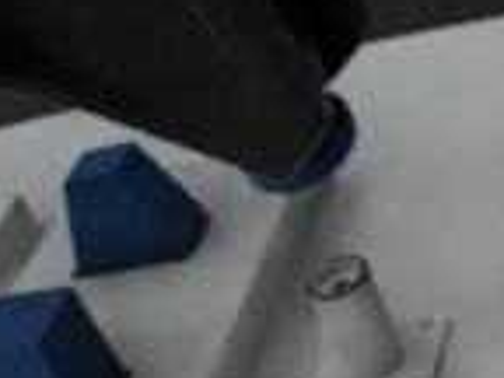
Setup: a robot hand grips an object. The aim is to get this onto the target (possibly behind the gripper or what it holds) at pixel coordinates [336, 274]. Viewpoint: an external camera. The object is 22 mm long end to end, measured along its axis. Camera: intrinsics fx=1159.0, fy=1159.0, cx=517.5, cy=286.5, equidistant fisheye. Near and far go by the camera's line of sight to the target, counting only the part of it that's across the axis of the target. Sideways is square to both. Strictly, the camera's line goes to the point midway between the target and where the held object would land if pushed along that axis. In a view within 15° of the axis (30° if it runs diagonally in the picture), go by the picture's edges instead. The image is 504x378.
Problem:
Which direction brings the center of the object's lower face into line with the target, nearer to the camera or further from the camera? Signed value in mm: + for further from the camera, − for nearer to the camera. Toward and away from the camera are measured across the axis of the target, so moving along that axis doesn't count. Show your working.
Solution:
Lower end at (301, 149), target at (336, 274)
Gap along the axis ≈ 19.0 mm
Pushed straight on, it lands at (356, 273)
Its miss has a component of 7.2 px nearer to the camera
Scale that way ≈ 4.42 px/mm
Offset = 7.2 / 4.42 = 1.6 mm
So: 1.6
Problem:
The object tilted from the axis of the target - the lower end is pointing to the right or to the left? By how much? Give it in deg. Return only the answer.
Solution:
5 deg right
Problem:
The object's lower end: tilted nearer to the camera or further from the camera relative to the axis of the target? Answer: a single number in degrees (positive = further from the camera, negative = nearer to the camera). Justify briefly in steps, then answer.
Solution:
If it were straight, the object would be seen about 63° from end-on
It's seen about 51° from end-on
Its upper end leans 63 - 51 = 12° nearer to the camera, so its lower end points further from the camera
So: 12
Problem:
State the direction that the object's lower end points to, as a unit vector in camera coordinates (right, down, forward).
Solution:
[0.27, 0.59, 0.76]
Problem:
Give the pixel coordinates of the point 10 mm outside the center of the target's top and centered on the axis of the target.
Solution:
(307, 212)
